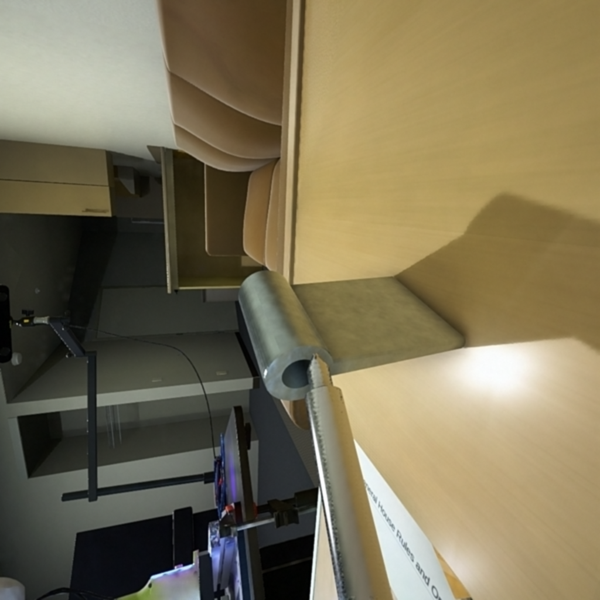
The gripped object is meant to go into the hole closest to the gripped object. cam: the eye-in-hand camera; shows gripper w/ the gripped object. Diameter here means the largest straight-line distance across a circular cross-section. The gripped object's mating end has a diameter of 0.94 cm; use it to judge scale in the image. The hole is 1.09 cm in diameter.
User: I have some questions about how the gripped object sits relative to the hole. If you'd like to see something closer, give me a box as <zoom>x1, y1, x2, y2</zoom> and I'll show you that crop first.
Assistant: <zoom>200, 260, 400, 460</zoom>
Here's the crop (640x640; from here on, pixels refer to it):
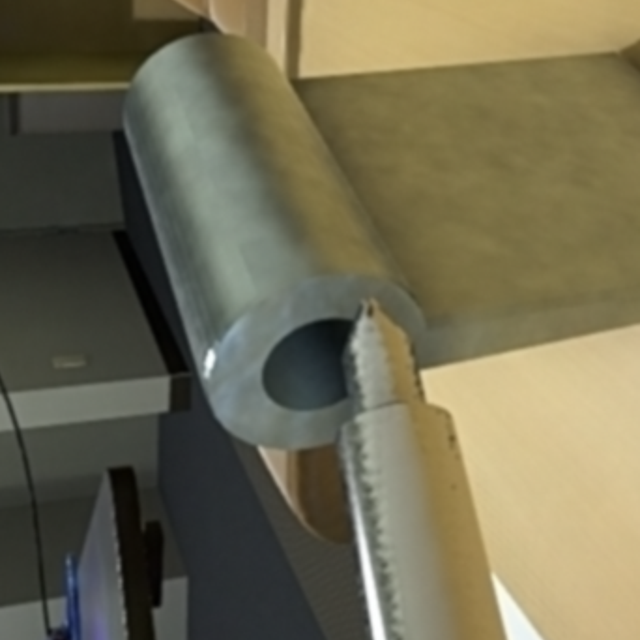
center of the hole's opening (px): [320, 365]
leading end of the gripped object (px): [367, 301]
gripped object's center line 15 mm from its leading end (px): [401, 469]
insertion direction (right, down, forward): [-0.30, -0.50, 0.81]
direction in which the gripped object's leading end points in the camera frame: [-0.14, -0.74, 0.66]
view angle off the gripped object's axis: 58.0 degrees
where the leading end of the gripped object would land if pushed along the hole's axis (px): [356, 280]
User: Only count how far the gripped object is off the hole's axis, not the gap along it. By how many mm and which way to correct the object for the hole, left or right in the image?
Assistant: 6.1 mm left
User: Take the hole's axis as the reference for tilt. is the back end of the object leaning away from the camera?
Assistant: yes
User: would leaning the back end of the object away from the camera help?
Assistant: no
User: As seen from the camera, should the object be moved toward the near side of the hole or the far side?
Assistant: far
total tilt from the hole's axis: 18.7 degrees
